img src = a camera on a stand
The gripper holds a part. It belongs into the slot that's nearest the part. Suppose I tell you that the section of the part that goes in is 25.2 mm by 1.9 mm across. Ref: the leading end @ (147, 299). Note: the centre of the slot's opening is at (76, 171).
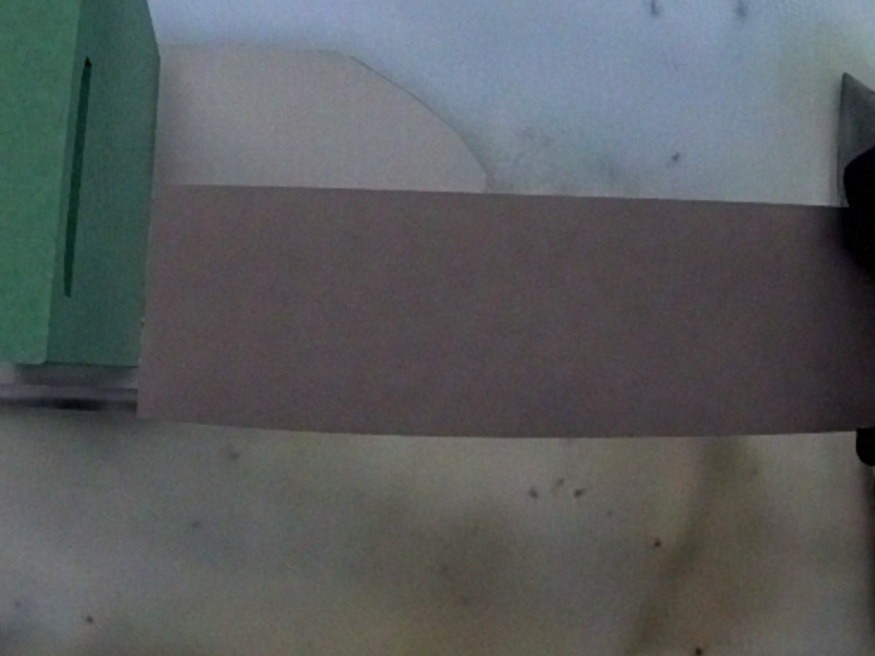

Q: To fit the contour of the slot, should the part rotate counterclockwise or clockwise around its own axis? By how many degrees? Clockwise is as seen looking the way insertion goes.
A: counterclockwise, 1°
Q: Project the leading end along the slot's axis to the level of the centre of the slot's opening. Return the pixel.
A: (64, 293)
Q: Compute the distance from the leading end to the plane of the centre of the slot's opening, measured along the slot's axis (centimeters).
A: 0.9 cm
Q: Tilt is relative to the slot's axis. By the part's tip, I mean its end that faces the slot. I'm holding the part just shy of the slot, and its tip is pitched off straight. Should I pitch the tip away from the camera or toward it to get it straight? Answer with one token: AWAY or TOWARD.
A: TOWARD
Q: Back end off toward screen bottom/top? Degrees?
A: Toward screen top, 2°
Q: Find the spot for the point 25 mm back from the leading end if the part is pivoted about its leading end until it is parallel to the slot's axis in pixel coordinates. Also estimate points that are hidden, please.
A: (382, 311)
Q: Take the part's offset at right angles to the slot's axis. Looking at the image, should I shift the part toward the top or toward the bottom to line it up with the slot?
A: Shift it toward the top of the image.
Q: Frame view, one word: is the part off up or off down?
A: down
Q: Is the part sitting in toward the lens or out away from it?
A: in
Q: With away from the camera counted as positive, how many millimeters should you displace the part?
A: 3 mm
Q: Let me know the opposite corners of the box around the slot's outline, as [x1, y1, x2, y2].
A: [64, 56, 90, 298]
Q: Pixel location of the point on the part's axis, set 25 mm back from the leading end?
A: (387, 309)
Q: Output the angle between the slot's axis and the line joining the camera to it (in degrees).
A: 77°
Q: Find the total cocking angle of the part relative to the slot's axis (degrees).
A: 10°
